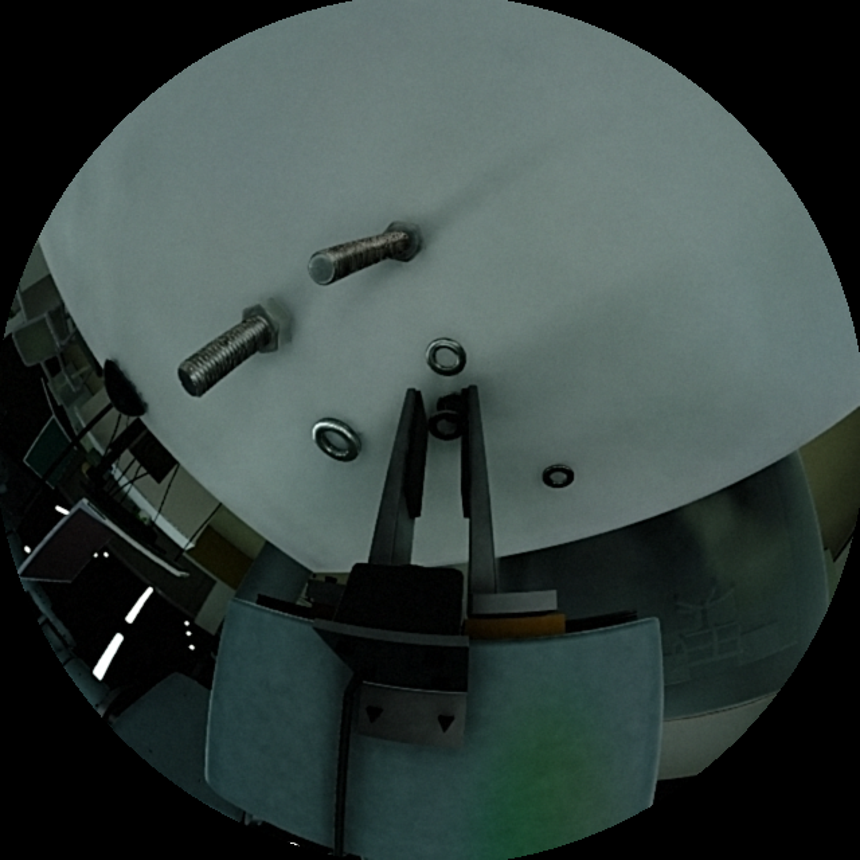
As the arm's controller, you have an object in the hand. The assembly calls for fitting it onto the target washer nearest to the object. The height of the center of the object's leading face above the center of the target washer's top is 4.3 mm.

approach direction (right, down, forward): [0.28, -0.64, 0.72]
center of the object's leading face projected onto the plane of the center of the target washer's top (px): (448, 419)
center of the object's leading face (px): (446, 424)
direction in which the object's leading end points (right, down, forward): [0.09, -0.66, 0.74]
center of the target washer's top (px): (454, 409)

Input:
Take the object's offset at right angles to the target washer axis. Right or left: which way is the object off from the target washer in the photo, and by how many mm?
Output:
Left, 1 mm

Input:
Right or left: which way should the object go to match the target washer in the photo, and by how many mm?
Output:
Right, 1 mm

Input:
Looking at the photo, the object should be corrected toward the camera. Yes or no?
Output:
Yes

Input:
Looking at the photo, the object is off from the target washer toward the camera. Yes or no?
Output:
No
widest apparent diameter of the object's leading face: 37 px
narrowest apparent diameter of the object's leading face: 28 px
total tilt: 11°
